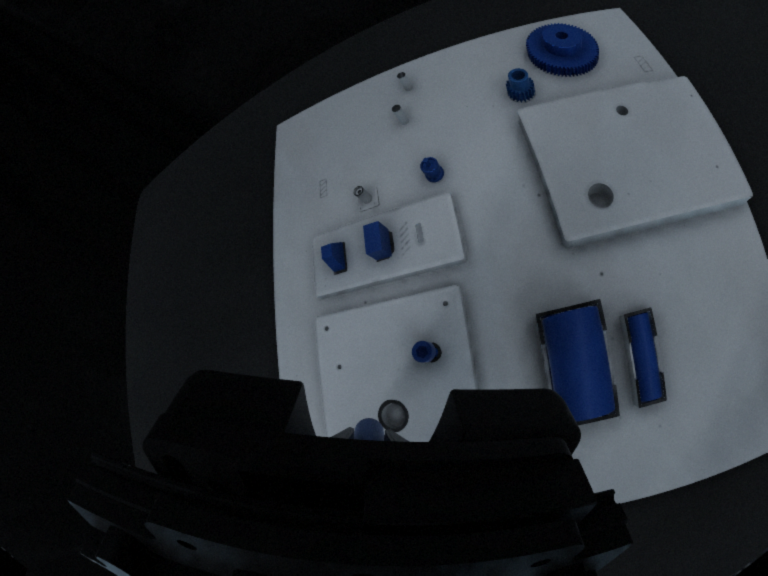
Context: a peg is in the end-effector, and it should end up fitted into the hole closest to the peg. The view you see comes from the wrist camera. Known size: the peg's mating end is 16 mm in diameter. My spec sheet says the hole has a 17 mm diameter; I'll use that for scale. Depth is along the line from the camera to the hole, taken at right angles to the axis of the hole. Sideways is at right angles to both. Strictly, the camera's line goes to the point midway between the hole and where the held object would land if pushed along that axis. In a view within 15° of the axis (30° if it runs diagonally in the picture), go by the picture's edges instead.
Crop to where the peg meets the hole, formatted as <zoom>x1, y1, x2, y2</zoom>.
<zoom>350, 390, 450, 490</zoom>
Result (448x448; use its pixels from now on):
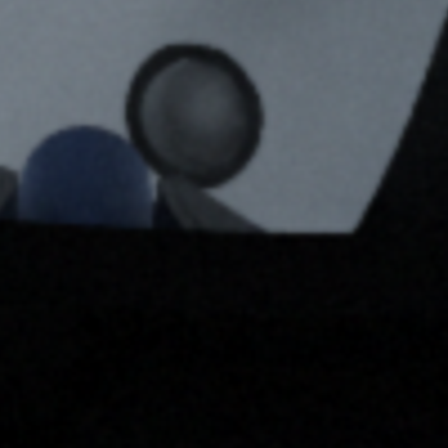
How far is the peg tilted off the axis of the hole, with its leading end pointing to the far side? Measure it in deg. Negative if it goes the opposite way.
24
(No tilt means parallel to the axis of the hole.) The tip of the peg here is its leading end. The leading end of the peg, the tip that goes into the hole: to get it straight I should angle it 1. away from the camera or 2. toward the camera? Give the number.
2
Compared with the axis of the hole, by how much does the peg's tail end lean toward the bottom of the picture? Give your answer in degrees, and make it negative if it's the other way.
16
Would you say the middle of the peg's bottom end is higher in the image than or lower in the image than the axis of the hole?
Lower
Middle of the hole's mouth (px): (193, 117)
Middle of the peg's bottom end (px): (85, 185)
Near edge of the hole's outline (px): (244, 98)
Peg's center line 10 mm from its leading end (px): (85, 210)
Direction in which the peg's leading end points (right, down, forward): [-0.04, 0.11, 0.99]
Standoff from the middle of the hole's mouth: 39 mm
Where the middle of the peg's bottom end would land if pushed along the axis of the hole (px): (212, 138)
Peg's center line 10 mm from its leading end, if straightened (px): (45, 200)
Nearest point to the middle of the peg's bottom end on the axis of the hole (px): (63, 159)
